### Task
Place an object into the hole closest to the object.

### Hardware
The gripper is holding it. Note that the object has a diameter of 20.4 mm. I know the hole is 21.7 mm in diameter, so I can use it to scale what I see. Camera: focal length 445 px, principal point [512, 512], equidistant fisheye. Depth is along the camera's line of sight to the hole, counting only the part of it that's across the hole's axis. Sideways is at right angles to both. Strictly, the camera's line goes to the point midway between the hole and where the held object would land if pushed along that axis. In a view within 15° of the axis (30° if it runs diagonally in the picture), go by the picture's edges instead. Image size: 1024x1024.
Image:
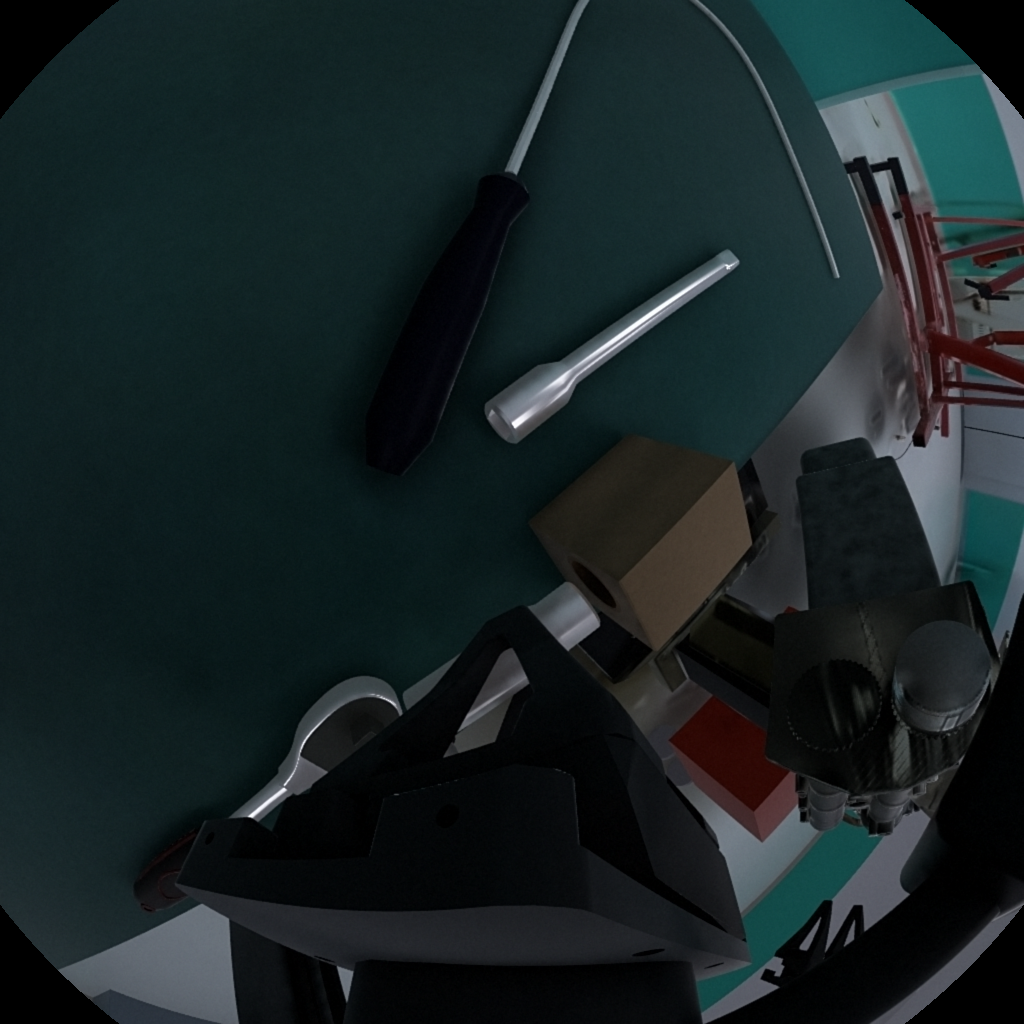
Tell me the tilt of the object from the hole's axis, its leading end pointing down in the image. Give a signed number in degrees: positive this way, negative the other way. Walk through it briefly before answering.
Leading end at [584, 602]
30 mm back along its center line: [508, 658]
If it were straight, that would be at [514, 666]
The difference has a component of 9.3 px up in the image
At about 3.16 px/mm, that's 9.3 / 3.16 = 2.9 mm
Its rear end leans asin(2.9 / 30) = 6° that way, so its leading end points down in the image
=> 6
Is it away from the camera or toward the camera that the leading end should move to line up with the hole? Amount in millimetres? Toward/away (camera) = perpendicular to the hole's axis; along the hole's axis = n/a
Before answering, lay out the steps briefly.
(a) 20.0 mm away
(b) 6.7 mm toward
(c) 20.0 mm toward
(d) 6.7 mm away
Leading end at [584, 602], hole at [593, 584]
Gap along the axis ≈ 7.6 mm
Pushed straight in, it lands at [601, 586]
Its miss has a component of 4.4 px toward the camera
Scale that way ≈ 0.66 px/mm
Offset = 4.4 / 0.66 = 6.7 mm
=> d
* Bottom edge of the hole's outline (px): [615, 607]
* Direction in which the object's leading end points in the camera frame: [0.81, -0.57, 0.13]
